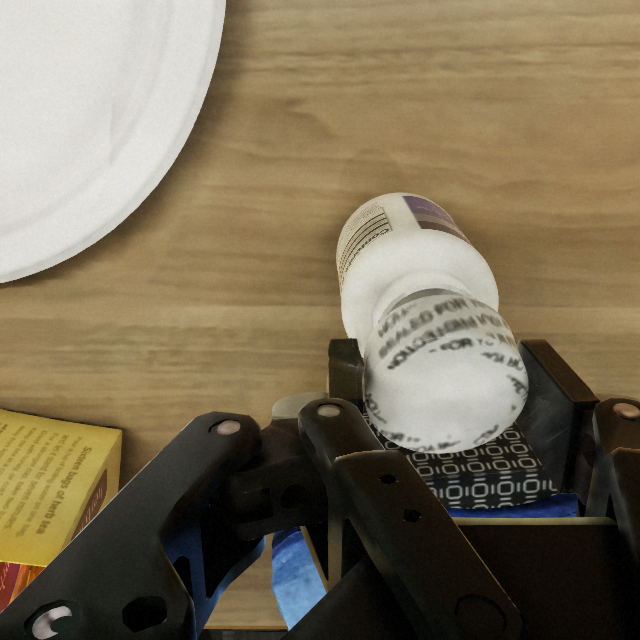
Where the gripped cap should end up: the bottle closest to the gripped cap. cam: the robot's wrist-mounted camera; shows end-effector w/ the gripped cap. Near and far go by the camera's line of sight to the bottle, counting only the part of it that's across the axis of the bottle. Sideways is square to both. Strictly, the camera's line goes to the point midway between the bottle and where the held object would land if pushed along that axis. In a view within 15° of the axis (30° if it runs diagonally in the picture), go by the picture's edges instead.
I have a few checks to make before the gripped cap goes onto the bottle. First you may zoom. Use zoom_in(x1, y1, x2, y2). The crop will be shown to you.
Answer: zoom_in(290, 270, 560, 540)
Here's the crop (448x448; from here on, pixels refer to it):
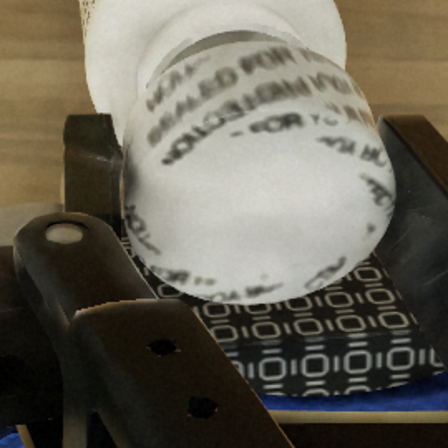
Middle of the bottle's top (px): (236, 113)
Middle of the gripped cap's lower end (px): (245, 136)
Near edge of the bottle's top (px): (202, 29)
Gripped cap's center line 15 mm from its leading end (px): (261, 205)
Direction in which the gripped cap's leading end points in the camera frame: [-0.01, -0.62, 0.79]
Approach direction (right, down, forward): [0.00, -0.38, 0.93]
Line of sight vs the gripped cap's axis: 42°
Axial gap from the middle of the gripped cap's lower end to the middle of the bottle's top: 8.0 mm
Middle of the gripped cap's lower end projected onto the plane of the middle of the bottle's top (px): (237, 115)
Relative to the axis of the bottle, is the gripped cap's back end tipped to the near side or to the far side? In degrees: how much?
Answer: Far side, 15°
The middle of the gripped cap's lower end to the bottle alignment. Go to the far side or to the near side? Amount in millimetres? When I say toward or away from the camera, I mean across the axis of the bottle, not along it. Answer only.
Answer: Near side, 0.3 mm
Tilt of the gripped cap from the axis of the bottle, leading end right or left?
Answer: Right
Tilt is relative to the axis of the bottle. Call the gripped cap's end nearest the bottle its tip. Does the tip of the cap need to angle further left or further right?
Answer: Further left
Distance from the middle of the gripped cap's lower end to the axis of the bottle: 0.3 mm
